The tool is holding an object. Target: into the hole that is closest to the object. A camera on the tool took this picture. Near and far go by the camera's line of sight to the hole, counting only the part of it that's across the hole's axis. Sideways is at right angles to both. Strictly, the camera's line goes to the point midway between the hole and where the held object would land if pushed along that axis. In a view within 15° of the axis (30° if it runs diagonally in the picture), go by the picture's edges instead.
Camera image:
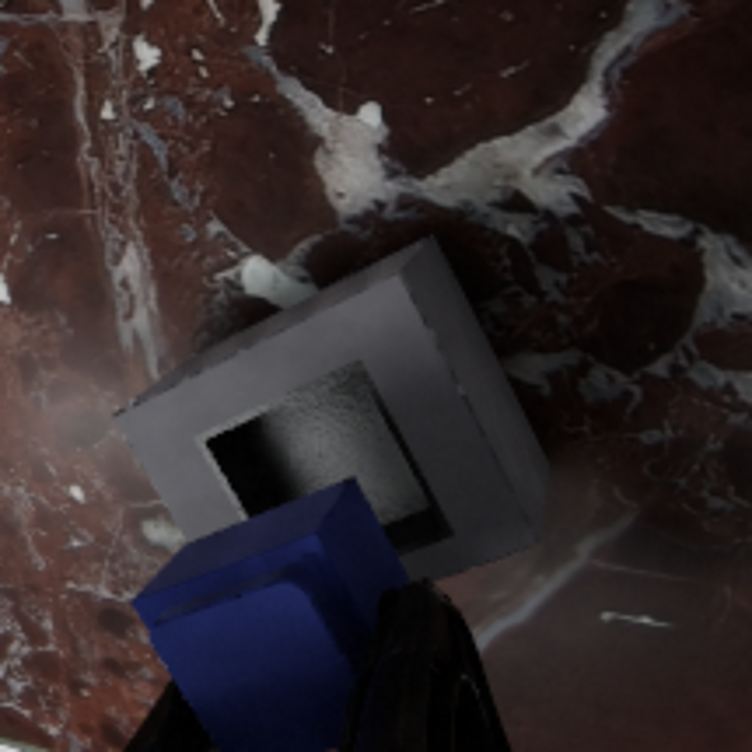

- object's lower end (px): [314, 598]
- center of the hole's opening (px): [321, 486]
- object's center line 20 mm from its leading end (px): [271, 667]
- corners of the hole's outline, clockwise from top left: [203, 440], [356, 369], [444, 531], [290, 587]
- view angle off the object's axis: 35°
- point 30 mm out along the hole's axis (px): [269, 566]
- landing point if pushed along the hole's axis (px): [355, 519]
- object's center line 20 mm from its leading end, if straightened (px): [274, 671]
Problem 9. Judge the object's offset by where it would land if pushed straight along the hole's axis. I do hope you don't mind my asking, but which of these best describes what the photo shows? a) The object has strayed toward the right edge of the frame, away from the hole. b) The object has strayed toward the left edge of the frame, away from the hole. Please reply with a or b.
a
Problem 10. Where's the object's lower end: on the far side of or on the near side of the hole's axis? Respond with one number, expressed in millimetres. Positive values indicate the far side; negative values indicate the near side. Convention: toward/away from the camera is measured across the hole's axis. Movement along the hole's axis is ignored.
2
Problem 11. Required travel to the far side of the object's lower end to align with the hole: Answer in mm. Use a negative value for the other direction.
-2
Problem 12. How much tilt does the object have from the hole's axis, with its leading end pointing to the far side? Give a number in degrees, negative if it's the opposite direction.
1
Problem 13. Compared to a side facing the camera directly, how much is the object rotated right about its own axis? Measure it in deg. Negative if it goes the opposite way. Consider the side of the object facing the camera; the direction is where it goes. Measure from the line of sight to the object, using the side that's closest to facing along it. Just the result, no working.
35
